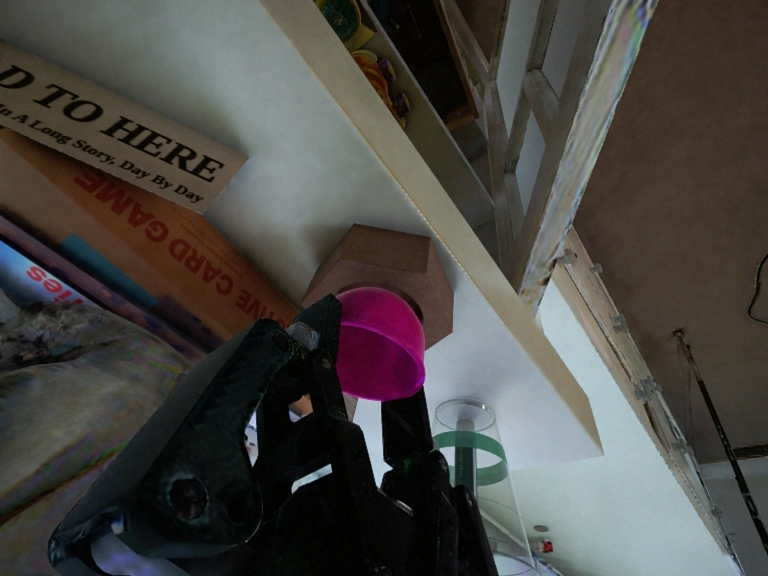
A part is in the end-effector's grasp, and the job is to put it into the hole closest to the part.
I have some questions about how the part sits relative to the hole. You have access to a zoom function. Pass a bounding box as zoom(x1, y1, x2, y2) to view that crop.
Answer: zoom(260, 150, 530, 420)
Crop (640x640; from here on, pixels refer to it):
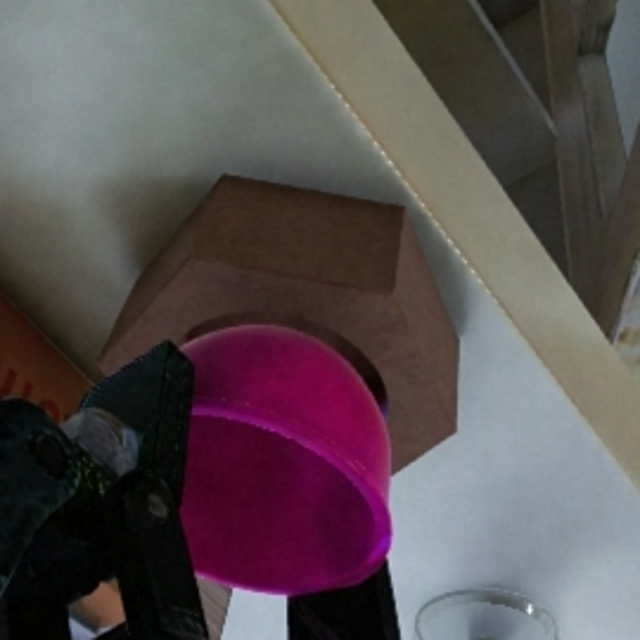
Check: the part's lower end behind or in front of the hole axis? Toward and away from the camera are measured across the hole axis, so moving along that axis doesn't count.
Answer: In front
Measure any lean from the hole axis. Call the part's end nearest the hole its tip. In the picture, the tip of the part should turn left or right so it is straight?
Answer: left
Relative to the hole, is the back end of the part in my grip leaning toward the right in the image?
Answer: No
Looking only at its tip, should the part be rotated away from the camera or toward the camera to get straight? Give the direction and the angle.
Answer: Away from the camera, 4°
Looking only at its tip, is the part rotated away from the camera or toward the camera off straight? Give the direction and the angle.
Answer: Toward the camera, 4°
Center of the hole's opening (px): (274, 398)
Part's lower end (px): (282, 380)
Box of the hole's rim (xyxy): [163, 311, 387, 473]
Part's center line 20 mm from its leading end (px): (257, 451)
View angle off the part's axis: 49°
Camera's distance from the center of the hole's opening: 21.9 cm
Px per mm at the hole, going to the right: 4.1
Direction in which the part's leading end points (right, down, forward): [0.24, -0.68, 0.70]
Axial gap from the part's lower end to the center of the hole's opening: 14.2 mm
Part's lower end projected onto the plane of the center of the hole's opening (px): (292, 337)
